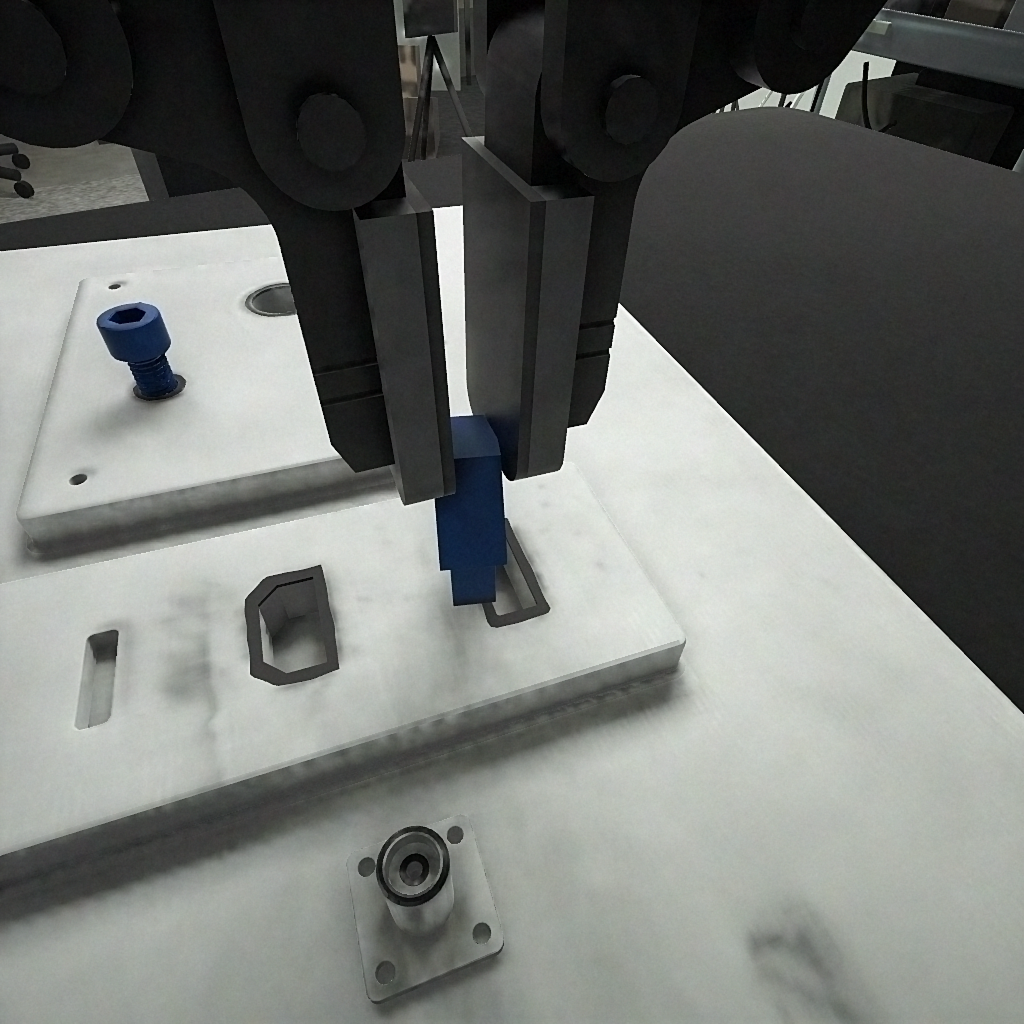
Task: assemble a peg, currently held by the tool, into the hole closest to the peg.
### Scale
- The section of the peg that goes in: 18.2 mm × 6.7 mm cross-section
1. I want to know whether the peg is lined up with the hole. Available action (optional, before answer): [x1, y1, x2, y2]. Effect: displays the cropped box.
[290, 420, 620, 750]
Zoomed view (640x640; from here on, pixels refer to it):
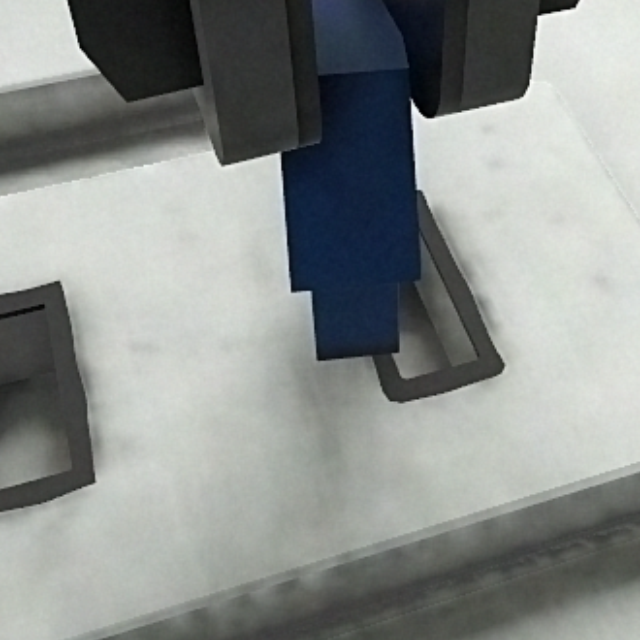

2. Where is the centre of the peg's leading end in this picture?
(348,273)

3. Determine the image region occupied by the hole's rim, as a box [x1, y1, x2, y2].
[338, 209, 483, 381]

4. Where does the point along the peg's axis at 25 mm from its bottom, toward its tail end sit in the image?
(337,41)

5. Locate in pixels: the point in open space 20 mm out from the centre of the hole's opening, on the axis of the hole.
(410,132)

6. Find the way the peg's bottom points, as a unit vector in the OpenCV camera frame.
[-0.02, 0.72, 0.69]

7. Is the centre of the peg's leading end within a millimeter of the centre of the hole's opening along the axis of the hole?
No

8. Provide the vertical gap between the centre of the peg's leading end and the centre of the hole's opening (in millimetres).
7.7 mm

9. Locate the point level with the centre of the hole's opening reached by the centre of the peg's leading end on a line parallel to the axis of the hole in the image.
(349,328)

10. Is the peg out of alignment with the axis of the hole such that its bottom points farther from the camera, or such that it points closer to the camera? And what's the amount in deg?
Closer, 1 degree

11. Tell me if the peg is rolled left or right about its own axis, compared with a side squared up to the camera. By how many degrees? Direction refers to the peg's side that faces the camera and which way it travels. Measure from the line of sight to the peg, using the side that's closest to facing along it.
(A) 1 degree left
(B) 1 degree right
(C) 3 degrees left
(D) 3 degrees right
D

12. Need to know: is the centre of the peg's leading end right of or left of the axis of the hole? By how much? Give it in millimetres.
Left, 5.3 mm

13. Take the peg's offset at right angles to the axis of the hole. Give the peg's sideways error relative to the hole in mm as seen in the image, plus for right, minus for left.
-5.3 mm

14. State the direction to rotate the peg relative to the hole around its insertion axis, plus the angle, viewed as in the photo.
counterclockwise, 12°

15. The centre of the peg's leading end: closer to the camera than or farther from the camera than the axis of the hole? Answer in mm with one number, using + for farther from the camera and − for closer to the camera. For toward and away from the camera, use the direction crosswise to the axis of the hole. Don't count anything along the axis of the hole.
-4.5

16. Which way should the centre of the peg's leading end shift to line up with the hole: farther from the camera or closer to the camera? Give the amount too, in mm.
Farther, 4.5 mm

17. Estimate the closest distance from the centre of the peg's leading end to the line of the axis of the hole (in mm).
7.0 mm
